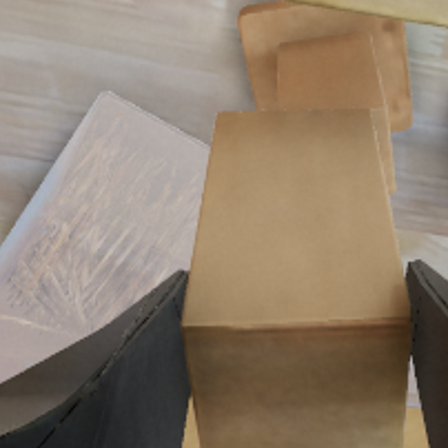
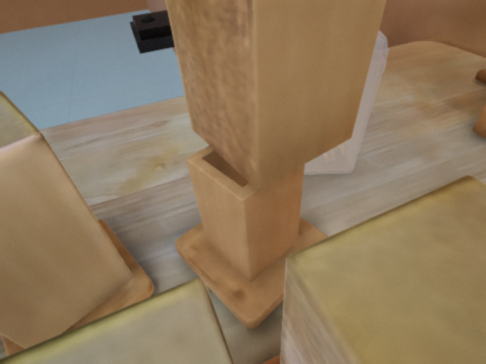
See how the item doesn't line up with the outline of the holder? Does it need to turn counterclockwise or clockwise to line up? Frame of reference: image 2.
counterclockwise

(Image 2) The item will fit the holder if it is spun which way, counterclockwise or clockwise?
counterclockwise

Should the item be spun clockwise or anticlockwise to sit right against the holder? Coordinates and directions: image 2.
anticlockwise

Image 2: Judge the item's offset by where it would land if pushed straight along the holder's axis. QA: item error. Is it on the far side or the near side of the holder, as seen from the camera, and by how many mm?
Far side, 8.9 mm

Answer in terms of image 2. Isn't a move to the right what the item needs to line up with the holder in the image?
No

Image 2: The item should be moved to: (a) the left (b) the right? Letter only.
a

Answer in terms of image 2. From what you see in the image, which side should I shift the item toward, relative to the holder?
The left
